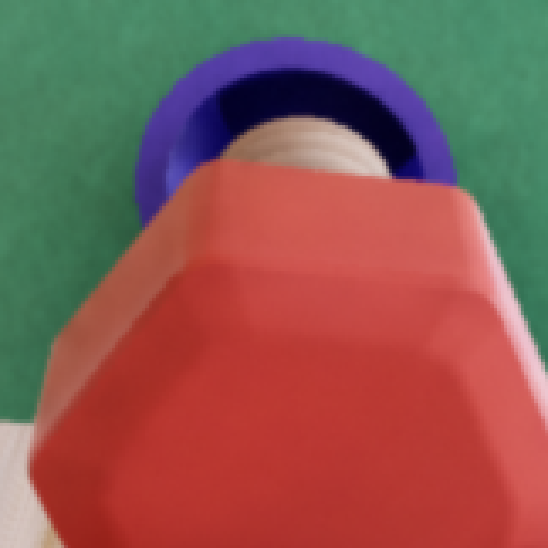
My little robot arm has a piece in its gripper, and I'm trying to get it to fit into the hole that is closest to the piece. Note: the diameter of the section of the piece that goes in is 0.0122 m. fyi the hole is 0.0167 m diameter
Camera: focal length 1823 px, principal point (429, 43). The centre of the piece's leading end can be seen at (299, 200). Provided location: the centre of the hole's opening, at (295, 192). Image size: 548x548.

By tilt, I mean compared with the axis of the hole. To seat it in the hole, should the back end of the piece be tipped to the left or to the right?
left
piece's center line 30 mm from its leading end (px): (308, 455)
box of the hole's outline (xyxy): [167, 68, 425, 310]
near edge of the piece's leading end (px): (325, 114)
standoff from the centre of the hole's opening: 0.001 m
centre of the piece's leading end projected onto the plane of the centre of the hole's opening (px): (302, 192)
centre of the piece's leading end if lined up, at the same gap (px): (293, 200)
